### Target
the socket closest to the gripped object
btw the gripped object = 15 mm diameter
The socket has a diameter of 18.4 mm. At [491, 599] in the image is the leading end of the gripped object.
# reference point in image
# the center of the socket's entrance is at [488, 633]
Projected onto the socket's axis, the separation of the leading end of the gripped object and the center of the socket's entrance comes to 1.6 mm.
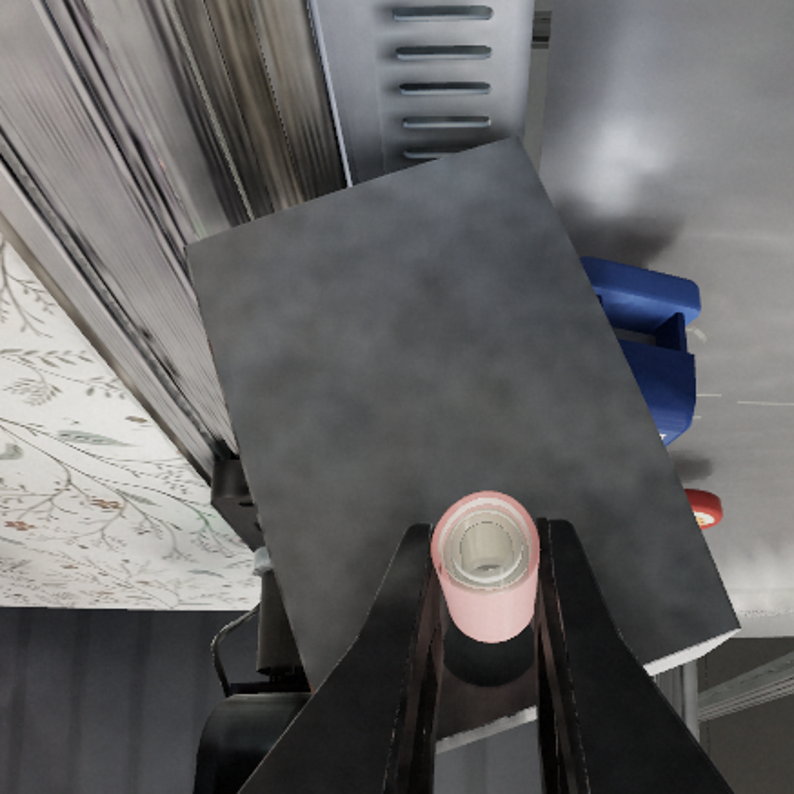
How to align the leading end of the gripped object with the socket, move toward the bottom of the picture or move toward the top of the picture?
Down
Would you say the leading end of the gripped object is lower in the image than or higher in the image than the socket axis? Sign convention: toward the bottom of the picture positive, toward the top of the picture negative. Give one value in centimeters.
-0.6
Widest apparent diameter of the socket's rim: 108 px
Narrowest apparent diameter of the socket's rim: 106 px
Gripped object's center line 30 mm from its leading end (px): [486, 552]
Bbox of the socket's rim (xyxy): [434, 580, 541, 686]
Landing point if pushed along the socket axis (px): [492, 601]
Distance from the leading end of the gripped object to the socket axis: 0.6 cm
